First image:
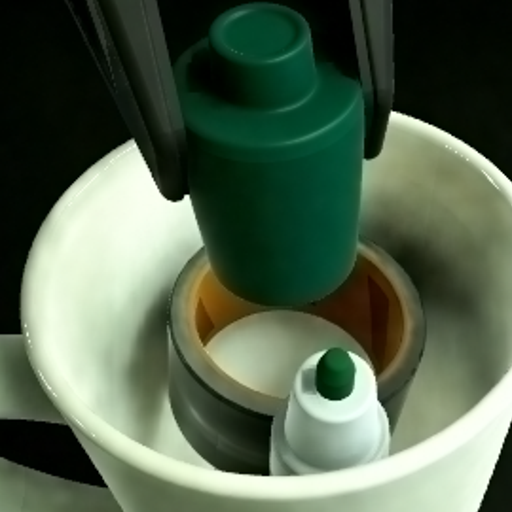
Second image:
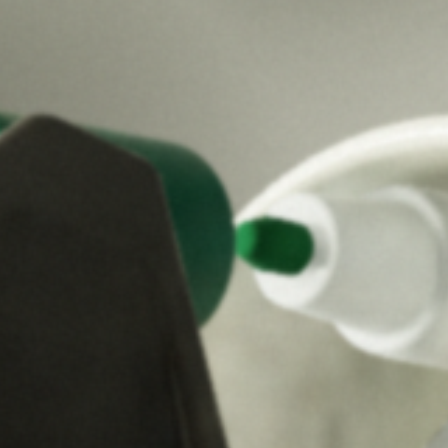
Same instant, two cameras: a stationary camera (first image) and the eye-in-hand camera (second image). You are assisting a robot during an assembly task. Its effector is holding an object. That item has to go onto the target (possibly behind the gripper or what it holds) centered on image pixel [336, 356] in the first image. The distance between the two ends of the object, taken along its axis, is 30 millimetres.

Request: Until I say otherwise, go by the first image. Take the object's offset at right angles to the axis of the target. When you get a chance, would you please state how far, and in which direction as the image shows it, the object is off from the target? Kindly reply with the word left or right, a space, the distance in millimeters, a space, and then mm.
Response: left 5.9 mm

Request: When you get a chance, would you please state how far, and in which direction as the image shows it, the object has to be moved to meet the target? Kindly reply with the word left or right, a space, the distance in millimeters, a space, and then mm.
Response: right 5.9 mm

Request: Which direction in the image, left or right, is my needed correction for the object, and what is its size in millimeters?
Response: Right, 5.9 mm

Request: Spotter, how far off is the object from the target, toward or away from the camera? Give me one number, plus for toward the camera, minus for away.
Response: -2.2 mm
